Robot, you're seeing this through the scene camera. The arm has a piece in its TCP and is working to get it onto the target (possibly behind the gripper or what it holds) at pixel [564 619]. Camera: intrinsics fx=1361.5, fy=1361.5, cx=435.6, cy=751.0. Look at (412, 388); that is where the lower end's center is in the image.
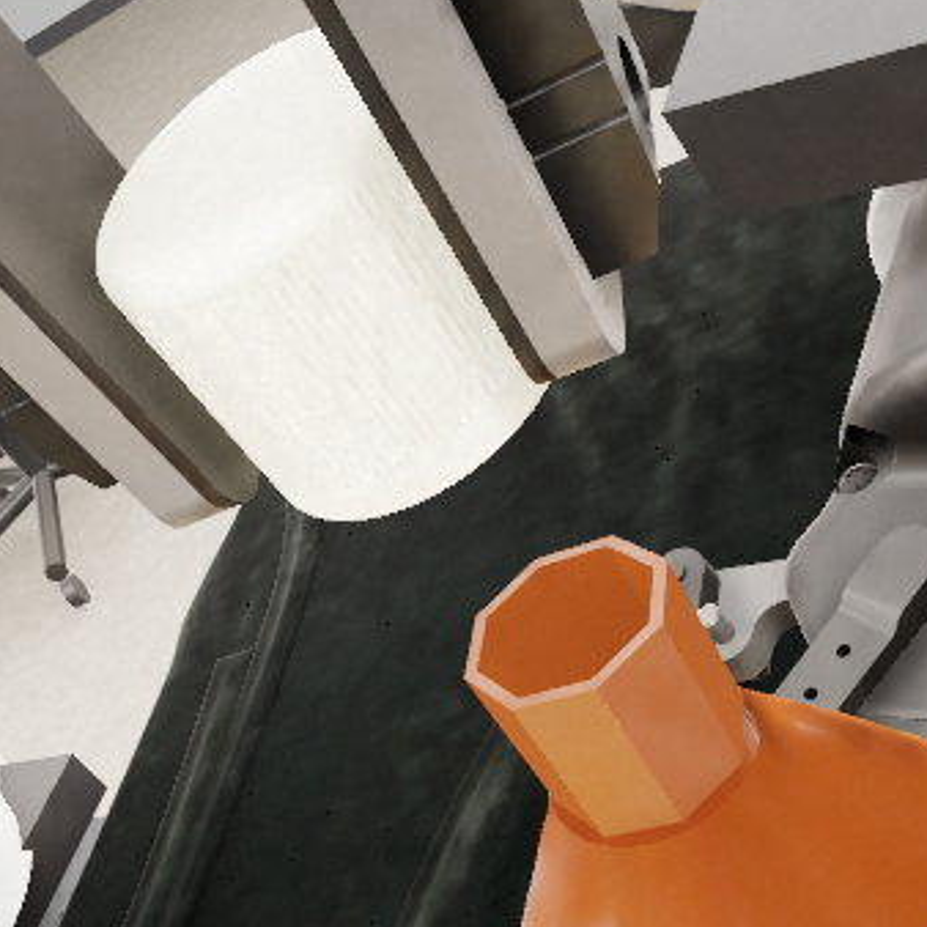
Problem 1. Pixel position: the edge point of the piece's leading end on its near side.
(469, 474)

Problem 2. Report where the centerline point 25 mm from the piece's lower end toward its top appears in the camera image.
(243, 153)

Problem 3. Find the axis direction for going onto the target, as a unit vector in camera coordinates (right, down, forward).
[0.49, 0.61, 0.62]

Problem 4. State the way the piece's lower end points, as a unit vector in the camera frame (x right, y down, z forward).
[0.49, 0.50, 0.71]

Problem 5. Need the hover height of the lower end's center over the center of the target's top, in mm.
30.2 mm

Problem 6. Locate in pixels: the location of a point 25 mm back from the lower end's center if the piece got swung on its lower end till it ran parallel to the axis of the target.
(247, 131)

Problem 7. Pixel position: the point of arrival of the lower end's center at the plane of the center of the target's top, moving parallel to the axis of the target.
(562, 620)

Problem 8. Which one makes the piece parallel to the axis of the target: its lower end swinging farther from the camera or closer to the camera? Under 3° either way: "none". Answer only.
Closer

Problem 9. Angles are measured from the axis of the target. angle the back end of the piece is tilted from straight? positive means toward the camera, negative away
+8°

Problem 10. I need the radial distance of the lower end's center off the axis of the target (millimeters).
0.3 mm

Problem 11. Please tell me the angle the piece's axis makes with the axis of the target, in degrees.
8°
